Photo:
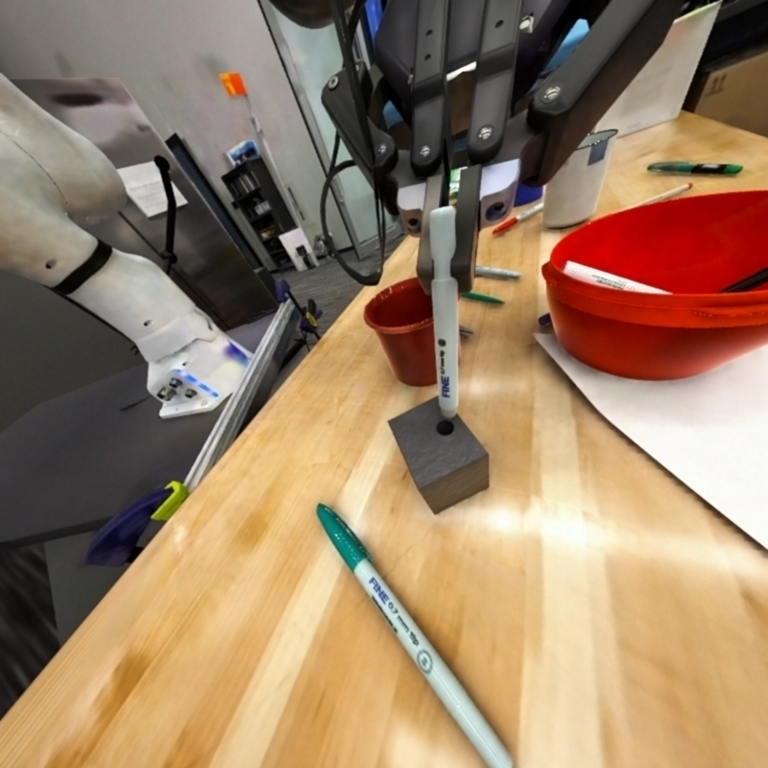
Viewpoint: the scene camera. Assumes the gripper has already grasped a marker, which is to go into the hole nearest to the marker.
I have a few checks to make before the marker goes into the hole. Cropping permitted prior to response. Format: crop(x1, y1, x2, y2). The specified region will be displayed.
crop(380, 360, 480, 460)
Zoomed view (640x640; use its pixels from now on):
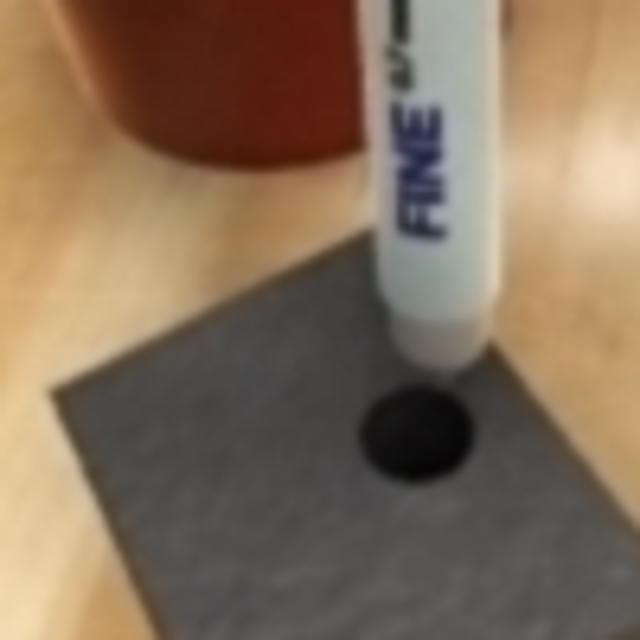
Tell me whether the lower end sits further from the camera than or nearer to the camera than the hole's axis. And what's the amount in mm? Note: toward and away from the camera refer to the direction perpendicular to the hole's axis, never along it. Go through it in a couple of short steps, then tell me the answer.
Lower end at (442, 386), hole at (416, 433)
Gap along the axis ≈ 1.4 mm
Pushed straight in, it lands at (444, 393)
Its miss has a component of 33.6 px further from the camera
Scale that way ≈ 8.9 px/mm
Offset = 33.6 / 8.9 = 3.8 mm
Answer: 3.8 mm further
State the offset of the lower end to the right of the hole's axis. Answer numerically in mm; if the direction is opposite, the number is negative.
3.4
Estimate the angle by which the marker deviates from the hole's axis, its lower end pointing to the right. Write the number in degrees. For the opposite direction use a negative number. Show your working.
Lower end at (442, 386)
30 mm back along its center line: (434, 154)
If it were straight, that would be at (396, 189)
The difference has a component of 45.3 px to the right
At about 12.3 px/mm, that's 45.3 / 12.3 = 3.7 mm
Its upper end leans asin(3.7 / 30) = 7° that way, so its lower end points to the left
Answer: -7
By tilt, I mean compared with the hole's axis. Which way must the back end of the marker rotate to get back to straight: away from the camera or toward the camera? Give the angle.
Toward the camera, 6°
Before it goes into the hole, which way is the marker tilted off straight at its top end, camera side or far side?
Far side
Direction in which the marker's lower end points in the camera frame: [0.20, 0.75, 0.63]
